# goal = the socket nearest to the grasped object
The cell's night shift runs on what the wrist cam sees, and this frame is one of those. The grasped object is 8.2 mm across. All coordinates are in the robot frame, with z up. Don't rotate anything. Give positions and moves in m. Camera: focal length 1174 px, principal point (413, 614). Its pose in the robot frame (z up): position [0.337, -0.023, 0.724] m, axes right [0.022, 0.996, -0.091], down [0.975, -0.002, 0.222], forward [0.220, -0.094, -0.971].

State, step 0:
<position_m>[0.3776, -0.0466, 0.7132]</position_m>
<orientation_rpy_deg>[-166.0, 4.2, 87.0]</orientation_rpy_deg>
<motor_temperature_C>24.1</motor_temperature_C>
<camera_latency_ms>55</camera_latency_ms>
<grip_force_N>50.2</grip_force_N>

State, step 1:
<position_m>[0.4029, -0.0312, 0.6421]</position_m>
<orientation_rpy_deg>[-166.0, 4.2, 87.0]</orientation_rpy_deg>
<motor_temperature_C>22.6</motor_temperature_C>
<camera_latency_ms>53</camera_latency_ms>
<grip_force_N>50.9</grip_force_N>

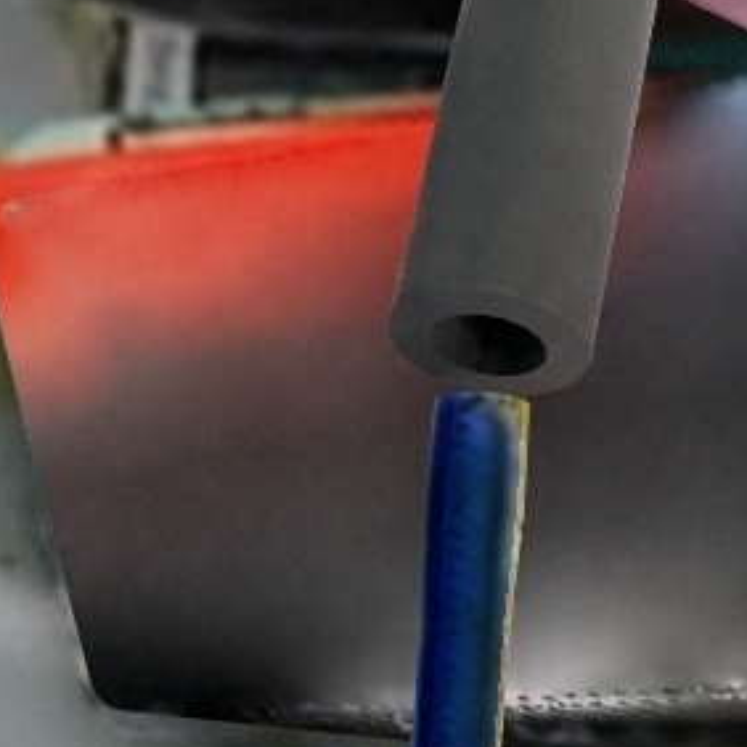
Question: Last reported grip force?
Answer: 50.9 N
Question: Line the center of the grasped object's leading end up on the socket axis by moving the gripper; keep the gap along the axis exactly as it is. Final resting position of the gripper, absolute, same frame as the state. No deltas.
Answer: [0.4019, -0.0314, 0.6438]
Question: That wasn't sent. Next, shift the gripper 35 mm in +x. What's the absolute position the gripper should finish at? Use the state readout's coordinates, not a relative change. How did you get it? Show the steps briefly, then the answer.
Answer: Now at [0.4029, -0.0312, 0.6421]
Move by [0.0350, 0.0000, 0.0000]
x: 0.4029 + 0.0350 = 0.4379
y: -0.0312 + 0.0000 = -0.0312
z: 0.6421 + 0.0000 = 0.6421
Final answer: [0.4379, -0.0312, 0.6421]
